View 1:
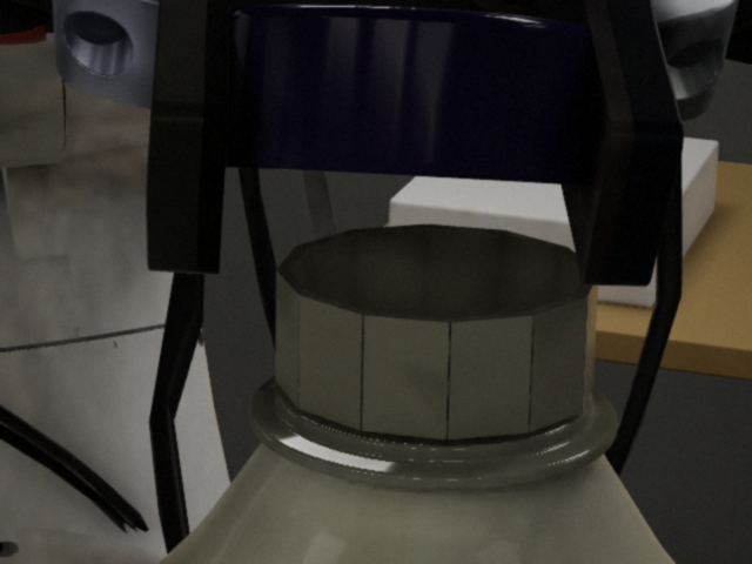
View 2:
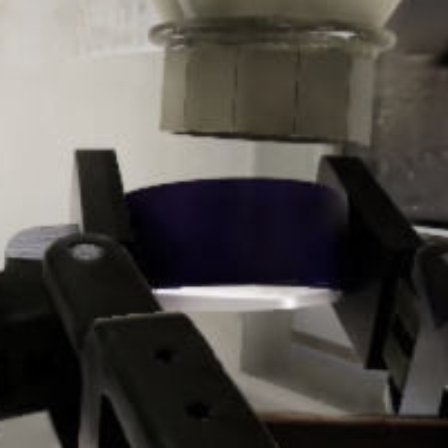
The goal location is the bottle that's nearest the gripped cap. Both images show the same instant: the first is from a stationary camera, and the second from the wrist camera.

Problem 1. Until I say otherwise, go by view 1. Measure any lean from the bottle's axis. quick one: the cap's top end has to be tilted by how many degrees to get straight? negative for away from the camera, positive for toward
+15°
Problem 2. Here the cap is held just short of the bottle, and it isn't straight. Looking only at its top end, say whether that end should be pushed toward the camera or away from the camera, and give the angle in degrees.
Toward the camera, 15°
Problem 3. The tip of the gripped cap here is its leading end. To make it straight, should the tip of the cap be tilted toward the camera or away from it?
The tip should be tilted 15° away from the camera.
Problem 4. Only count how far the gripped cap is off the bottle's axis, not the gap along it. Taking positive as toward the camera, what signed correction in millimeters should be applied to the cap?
-4.3 mm
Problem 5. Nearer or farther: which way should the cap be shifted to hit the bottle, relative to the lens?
Farther
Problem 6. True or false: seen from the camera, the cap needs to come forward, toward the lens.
False
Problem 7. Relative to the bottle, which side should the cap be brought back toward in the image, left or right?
Right
